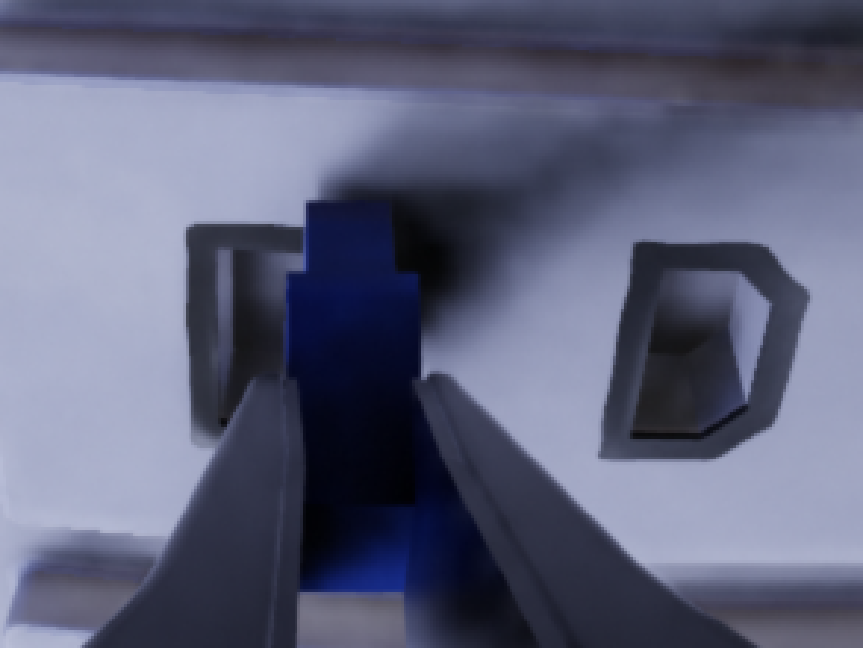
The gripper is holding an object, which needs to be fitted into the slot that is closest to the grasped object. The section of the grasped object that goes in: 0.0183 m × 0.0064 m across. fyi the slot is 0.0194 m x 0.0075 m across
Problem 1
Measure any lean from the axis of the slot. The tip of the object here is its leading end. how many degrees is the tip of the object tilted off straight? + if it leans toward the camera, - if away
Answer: +4°

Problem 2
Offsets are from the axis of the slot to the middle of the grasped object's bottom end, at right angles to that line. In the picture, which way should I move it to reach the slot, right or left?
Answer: left

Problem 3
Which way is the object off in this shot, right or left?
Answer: It's off to the right.

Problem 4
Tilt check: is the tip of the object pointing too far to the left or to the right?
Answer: left

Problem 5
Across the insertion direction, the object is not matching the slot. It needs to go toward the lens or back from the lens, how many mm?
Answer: Back from the lens, 7.6 mm.

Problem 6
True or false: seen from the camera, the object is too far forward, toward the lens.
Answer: True

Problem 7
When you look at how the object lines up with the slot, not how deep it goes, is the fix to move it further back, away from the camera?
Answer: Yes
